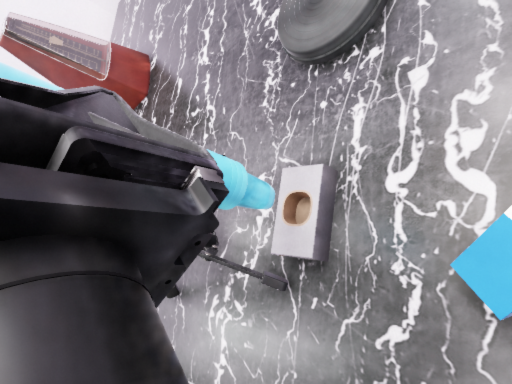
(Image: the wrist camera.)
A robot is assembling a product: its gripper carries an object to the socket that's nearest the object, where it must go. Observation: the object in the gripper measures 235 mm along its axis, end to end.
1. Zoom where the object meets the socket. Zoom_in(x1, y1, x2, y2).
zoom_in(190, 140, 310, 260)
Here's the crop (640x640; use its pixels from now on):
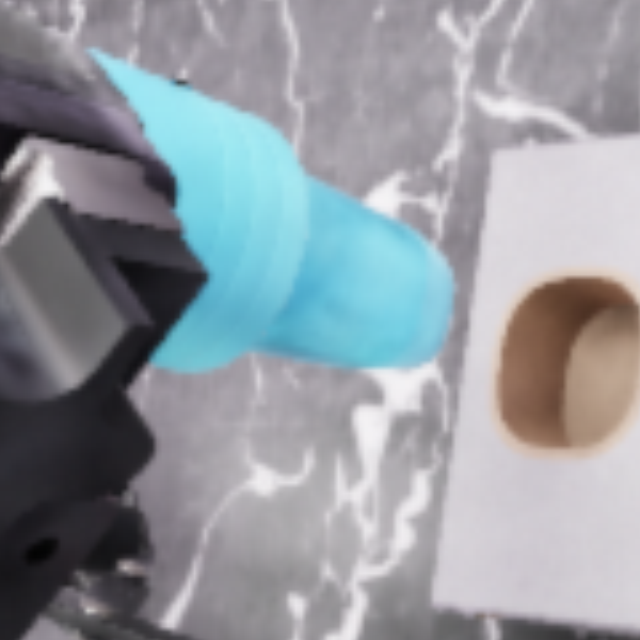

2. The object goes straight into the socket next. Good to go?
Yes. It's lined up and straight, so slide it straight in.

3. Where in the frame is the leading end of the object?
(415, 311)

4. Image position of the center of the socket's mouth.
(568, 362)

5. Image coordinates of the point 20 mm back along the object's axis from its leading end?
(311, 276)

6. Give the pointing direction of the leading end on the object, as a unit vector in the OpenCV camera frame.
[0.69, 0.24, 0.69]

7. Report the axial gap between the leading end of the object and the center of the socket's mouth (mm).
33.3

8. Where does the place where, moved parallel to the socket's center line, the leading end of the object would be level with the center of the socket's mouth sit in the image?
(568, 364)
